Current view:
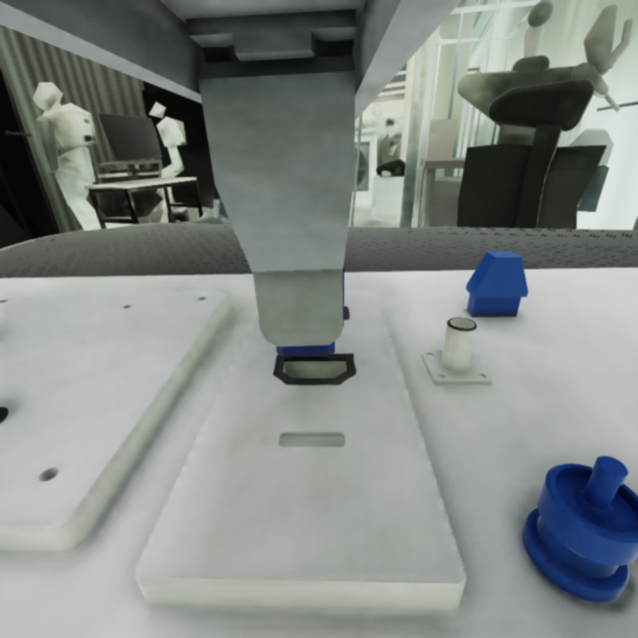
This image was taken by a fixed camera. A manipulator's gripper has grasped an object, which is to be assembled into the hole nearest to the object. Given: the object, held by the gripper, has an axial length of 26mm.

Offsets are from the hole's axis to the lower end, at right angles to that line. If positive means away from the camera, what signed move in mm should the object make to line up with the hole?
-3.4 mm
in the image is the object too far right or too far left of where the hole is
too far left
